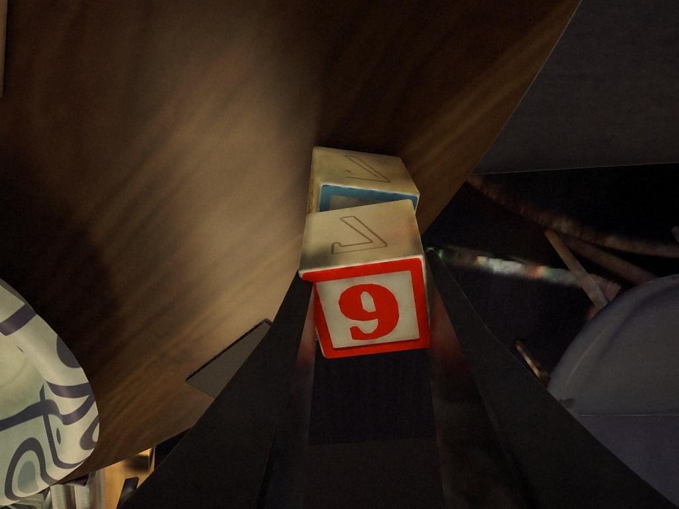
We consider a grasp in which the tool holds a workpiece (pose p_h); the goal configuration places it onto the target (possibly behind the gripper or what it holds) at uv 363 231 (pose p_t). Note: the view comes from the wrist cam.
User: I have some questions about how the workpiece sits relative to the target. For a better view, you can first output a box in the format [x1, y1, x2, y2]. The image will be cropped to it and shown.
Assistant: [260, 160, 450, 350]
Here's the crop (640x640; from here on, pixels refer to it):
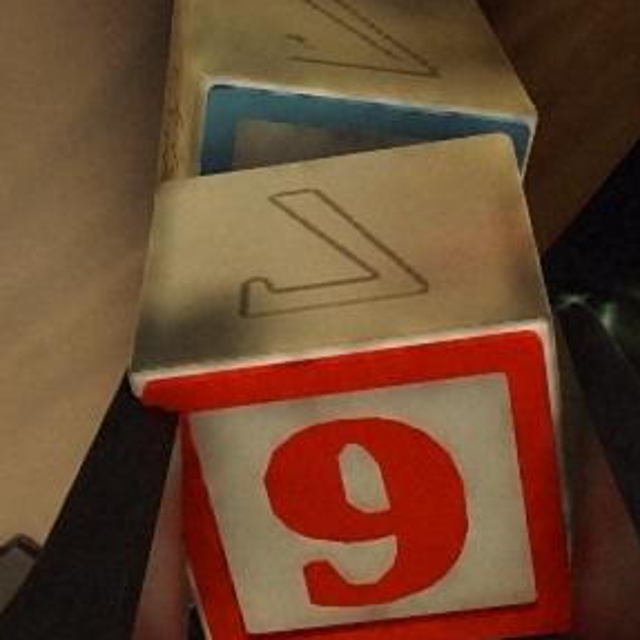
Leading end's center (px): (358, 300)
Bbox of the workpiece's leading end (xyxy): [155, 123, 544, 454]
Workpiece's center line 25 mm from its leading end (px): (367, 488)
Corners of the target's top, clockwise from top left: (209, 86), (542, 121), (472, 379), (170, 355)
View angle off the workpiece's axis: 34 degrees
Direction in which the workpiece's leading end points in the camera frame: [0.02, -0.57, 0.82]
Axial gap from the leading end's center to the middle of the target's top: 5.5 mm
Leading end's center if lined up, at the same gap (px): (356, 276)
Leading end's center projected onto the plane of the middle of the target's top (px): (352, 266)
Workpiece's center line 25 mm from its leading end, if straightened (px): (396, 486)
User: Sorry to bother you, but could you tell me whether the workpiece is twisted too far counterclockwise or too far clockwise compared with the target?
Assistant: Counterclockwise
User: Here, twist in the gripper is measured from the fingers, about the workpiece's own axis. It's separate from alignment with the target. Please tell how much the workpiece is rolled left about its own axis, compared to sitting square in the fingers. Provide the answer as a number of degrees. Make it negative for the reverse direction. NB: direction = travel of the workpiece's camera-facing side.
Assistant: +10
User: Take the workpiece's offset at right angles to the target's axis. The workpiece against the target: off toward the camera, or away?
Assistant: away
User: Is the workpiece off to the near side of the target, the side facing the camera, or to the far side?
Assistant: far
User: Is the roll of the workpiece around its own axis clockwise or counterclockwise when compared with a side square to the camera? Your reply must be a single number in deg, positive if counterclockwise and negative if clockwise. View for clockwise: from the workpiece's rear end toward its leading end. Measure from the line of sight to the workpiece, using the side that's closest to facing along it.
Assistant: +7
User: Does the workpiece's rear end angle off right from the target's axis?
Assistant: No
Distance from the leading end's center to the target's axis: 2.5 mm
